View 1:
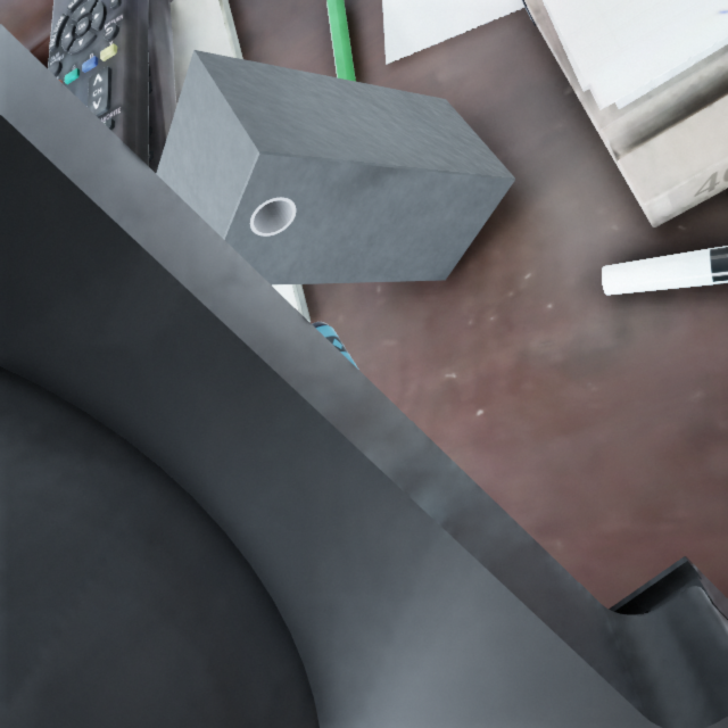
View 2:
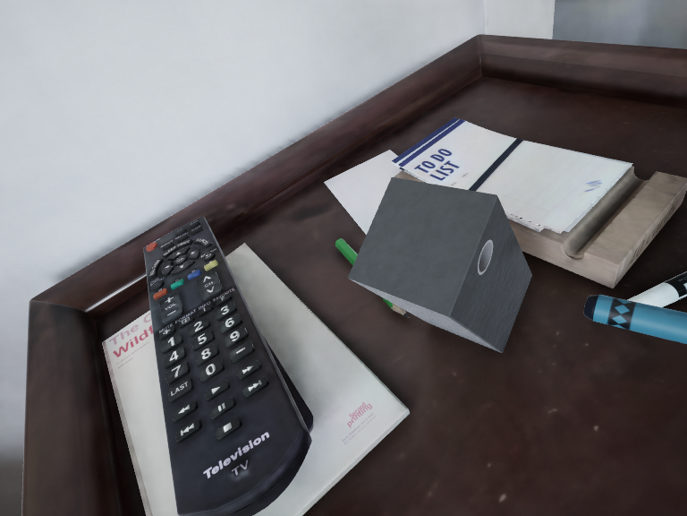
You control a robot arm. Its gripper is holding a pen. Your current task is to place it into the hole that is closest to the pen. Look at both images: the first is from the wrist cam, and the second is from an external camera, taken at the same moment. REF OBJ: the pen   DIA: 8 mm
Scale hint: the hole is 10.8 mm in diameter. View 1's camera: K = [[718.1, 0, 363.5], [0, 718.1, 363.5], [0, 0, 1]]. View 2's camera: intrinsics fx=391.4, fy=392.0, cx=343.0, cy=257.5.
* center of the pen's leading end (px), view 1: (313, 329)
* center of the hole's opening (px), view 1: (273, 217)
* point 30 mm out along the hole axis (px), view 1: (324, 301)
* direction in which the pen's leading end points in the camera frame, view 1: [-0.46, -0.71, 0.53]
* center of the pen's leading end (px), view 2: (584, 305)
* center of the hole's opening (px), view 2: (485, 257)
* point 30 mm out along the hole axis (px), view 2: (581, 283)
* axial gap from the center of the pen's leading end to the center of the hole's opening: 32.7 mm
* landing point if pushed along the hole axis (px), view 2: (477, 273)
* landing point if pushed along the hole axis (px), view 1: (259, 236)

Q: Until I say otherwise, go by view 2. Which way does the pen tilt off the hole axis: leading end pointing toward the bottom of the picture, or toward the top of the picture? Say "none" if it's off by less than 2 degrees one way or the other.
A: down

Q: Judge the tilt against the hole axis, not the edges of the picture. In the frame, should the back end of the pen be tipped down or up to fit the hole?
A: down

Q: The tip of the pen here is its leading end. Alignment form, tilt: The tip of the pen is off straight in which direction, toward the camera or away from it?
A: The tip is off straight by 1.6° away from the camera.

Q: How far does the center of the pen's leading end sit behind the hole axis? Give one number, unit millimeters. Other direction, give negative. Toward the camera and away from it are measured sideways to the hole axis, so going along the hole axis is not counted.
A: -3.0

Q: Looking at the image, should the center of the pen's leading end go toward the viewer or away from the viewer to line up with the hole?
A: away

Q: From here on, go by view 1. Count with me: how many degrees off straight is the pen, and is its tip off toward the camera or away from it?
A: 4.5 degrees, away from the camera.
